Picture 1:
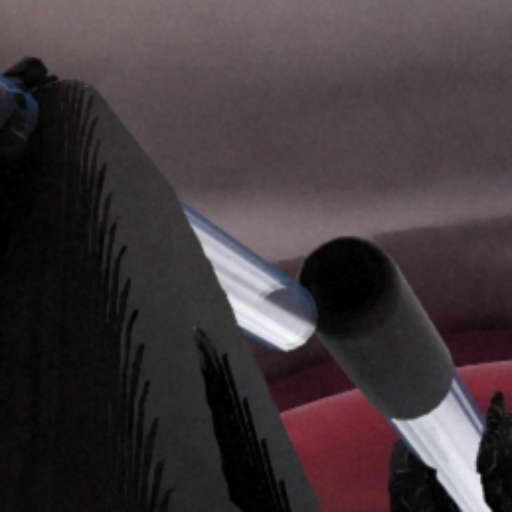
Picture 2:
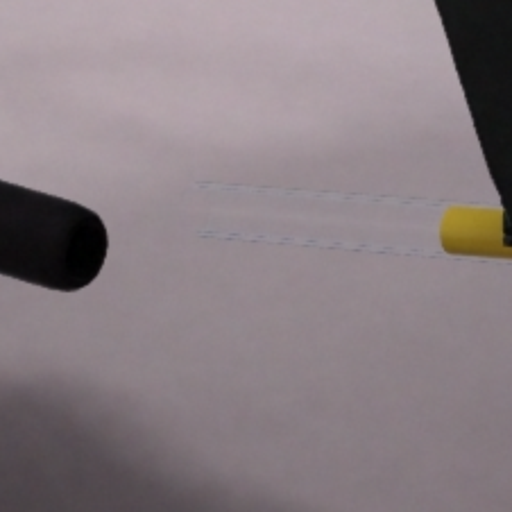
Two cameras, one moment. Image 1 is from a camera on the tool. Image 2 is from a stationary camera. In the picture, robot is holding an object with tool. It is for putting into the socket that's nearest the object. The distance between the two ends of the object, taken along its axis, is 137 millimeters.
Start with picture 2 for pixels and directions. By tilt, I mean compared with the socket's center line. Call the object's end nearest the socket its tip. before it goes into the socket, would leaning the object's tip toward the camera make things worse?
no
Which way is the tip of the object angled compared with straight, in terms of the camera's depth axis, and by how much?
Away from the camera, 4°
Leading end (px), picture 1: (284, 316)
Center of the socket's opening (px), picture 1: (342, 280)
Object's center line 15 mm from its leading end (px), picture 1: (228, 281)
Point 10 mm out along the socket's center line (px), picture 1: (311, 235)
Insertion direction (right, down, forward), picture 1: [0.27, 0.41, 0.87]
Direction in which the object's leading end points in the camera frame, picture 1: [0.25, 0.23, 0.94]
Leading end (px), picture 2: (194, 208)
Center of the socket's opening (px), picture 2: (83, 251)
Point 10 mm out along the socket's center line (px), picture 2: (158, 278)
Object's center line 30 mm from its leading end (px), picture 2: (444, 229)
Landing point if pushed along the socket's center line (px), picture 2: (104, 179)
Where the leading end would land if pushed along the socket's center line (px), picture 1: (323, 365)
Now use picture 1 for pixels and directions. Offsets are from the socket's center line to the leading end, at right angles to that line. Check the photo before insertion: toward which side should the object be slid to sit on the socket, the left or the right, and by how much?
The right, 1.8 mm
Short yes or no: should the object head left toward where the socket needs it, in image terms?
No
